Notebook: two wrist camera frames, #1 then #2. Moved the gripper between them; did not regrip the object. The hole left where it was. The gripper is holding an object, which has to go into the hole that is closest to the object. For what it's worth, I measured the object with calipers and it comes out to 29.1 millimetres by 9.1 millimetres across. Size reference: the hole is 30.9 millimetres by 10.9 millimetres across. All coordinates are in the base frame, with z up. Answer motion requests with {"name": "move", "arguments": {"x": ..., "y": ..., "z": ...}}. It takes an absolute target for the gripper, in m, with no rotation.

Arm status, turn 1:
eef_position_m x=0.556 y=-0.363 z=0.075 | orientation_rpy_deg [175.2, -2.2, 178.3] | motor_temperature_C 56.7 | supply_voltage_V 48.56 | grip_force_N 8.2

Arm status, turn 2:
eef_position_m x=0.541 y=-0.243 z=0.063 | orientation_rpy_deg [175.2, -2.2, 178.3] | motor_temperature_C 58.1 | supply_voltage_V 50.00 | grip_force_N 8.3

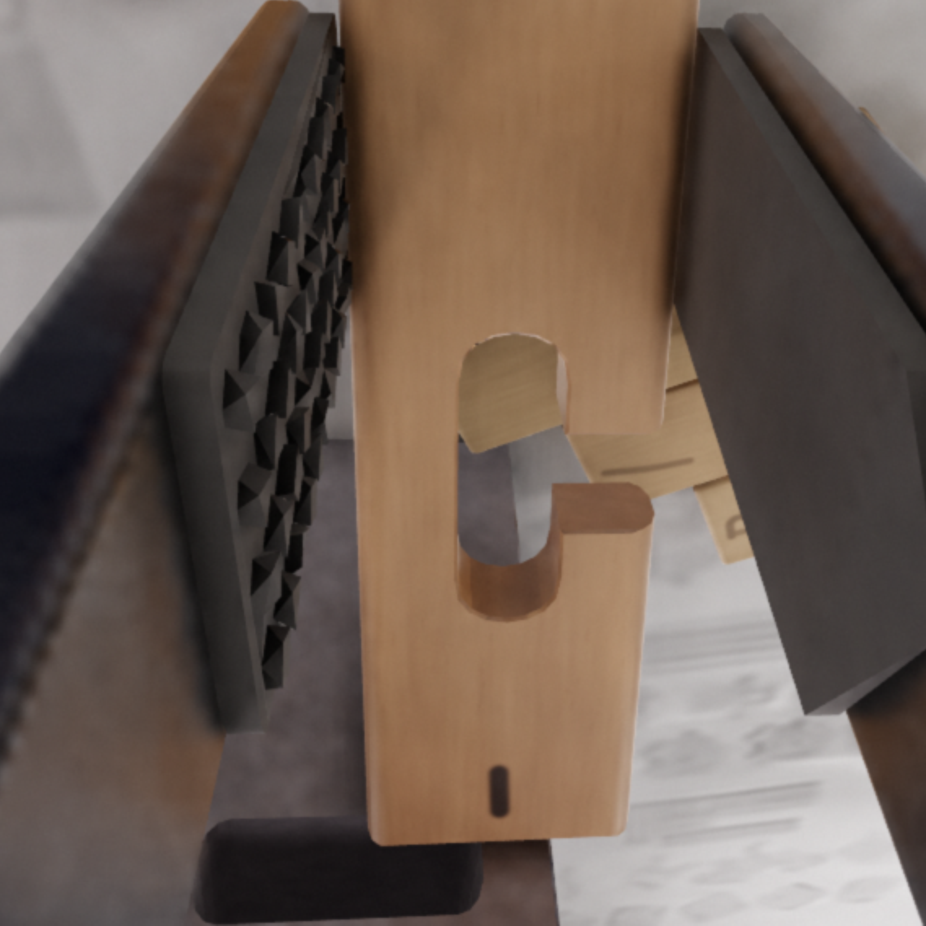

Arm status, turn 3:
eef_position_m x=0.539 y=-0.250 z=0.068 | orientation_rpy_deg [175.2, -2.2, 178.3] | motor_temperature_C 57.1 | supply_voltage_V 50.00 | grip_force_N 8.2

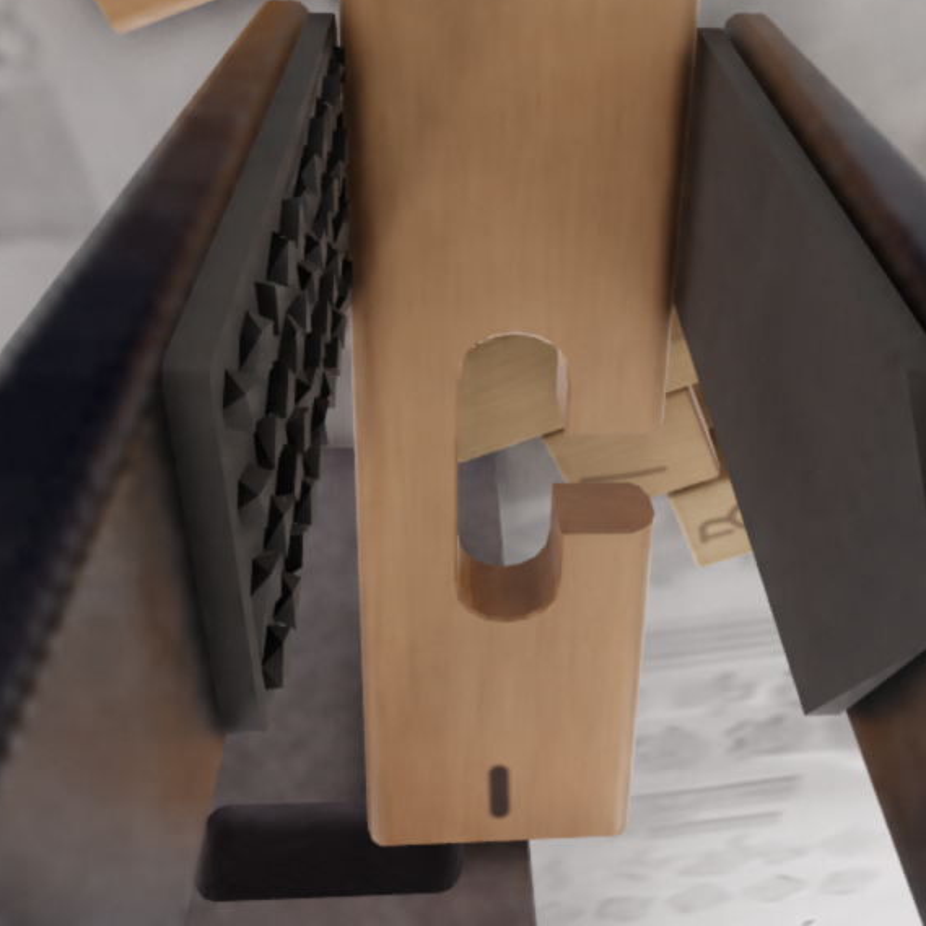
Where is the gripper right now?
x=0.539 y=-0.250 z=0.068
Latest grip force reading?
8.2 N
